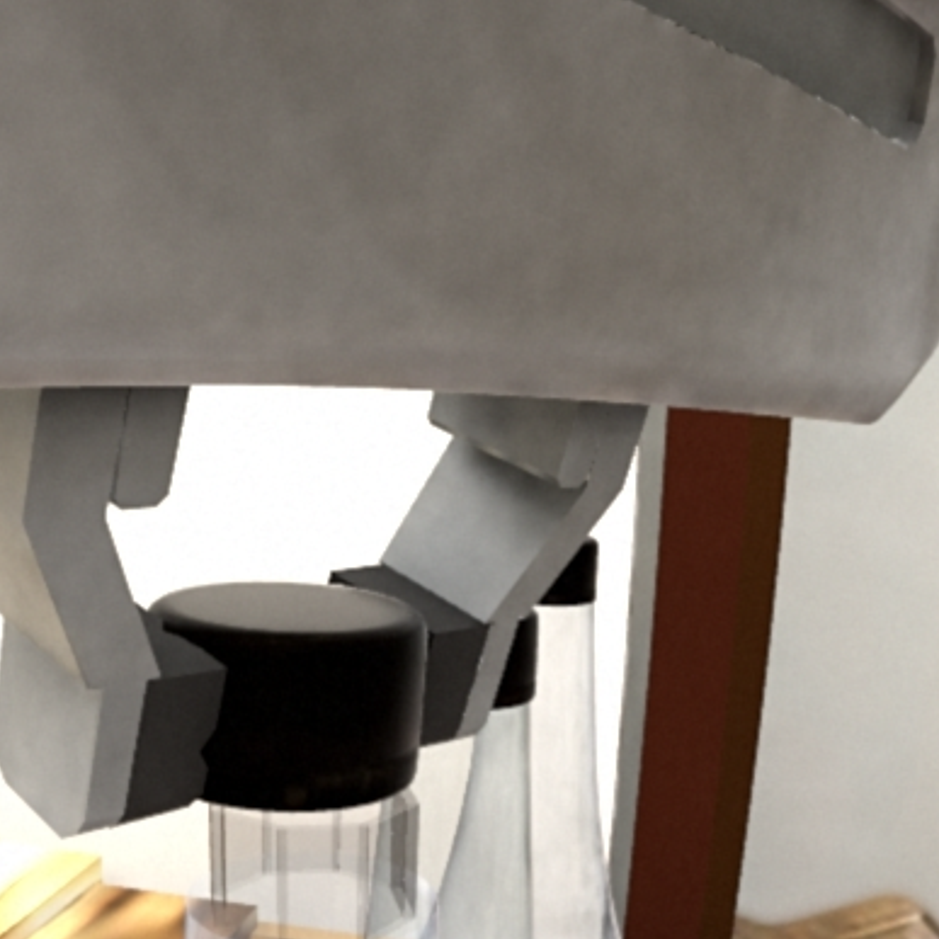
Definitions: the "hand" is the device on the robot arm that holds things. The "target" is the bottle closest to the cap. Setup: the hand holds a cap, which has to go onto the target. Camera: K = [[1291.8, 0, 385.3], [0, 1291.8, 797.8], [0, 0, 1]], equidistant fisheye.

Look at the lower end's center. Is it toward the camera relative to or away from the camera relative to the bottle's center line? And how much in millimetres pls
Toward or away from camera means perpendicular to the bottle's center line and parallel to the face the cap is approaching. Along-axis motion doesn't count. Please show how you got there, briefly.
Lower end at [279, 763], bottle at [311, 793]
Gap along the axis ≈ 4.6 mm
Pushed straight on, it lands at [279, 804]
Its miss has a component of 10.2 px toward the camera
Scale that way ≈ 2.91 px/mm
Offset = 10.2 / 2.91 = 3.5 mm
So: toward, 3.5 mm

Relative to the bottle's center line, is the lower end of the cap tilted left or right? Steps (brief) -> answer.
Lower end at [279, 763]
10 mm back along its center line: [283, 675]
If it were straight, that would be at [279, 674]
The difference has a component of 4.0 px right
At about 9.38 px/mm, that's 4.0 / 9.38 = 0.4 mm
Its rear end leans asin(0.4 / 10) = 2° that way, so its lower end points left
So: left

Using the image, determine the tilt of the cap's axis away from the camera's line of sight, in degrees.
71 degrees

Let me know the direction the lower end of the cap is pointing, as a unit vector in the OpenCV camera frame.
[-0.07, 0.94, 0.34]
